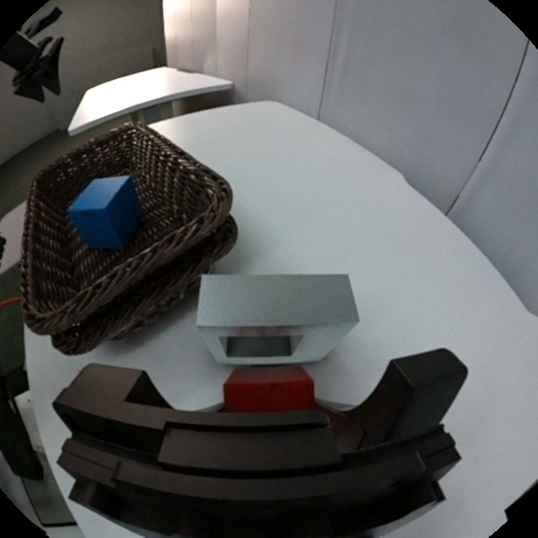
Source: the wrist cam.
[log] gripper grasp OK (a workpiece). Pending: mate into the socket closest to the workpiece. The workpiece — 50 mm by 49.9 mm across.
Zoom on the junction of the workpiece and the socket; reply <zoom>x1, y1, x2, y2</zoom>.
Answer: <zoom>150, 280, 340, 470</zoom>
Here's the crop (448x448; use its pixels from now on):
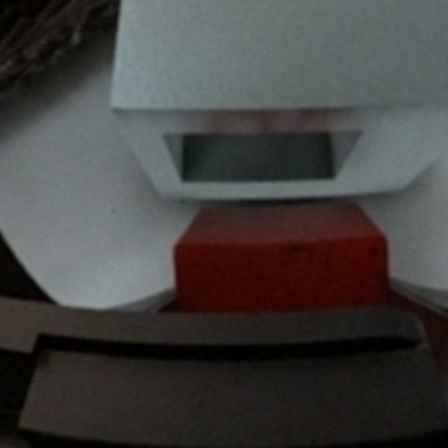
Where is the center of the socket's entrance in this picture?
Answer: (260, 161)
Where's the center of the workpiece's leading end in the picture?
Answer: (279, 221)
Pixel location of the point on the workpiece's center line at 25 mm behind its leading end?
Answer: (283, 306)
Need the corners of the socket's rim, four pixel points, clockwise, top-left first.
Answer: (161, 133), (364, 129), (334, 179), (181, 182)
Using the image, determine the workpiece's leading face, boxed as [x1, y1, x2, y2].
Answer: [171, 201, 389, 245]
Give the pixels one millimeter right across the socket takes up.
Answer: 3.5
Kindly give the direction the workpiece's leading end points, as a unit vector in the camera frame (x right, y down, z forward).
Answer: [-0.04, -0.97, 0.23]
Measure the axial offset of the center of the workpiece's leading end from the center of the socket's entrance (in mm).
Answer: 19.2 mm
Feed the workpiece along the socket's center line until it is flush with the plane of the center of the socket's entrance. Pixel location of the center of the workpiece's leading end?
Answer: (276, 155)
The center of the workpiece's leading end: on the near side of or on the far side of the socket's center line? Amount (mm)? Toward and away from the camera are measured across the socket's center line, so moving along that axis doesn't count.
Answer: Near side, 5.3 mm
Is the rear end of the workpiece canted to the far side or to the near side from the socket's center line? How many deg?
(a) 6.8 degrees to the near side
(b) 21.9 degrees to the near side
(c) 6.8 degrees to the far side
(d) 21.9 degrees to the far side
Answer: d
